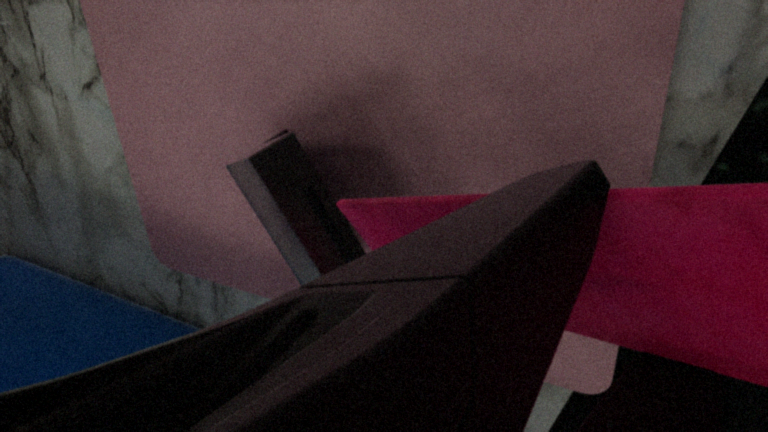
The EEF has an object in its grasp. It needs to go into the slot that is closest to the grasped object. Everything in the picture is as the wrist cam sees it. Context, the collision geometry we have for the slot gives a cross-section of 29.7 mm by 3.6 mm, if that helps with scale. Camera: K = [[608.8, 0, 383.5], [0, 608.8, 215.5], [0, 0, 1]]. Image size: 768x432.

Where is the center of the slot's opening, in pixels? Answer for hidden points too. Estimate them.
(332,230)

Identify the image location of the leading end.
(370,242)

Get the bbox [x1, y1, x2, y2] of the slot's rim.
[301, 184, 361, 274]

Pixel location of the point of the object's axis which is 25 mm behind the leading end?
(411,248)

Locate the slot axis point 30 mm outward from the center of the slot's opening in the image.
(368,235)

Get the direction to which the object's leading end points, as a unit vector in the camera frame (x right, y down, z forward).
[-0.39, -0.01, 0.92]

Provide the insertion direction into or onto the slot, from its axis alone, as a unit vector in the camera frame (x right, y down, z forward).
[-0.38, -0.02, 0.92]

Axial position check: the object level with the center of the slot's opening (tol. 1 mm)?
no

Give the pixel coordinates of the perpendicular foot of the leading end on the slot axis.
(360,234)

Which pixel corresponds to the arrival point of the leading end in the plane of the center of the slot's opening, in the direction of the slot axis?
(340,237)

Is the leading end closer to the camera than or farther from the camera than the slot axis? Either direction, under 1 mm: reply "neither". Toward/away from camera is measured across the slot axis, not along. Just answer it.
farther

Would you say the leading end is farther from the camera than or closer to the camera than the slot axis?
farther

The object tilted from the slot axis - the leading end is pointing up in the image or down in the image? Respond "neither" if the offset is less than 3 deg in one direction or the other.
neither

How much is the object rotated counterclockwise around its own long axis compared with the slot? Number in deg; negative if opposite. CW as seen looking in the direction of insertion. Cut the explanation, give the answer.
7.7

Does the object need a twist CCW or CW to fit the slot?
It needs a 7.7° twist CW.

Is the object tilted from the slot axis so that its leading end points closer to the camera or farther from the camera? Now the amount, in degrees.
0.3 deg closer
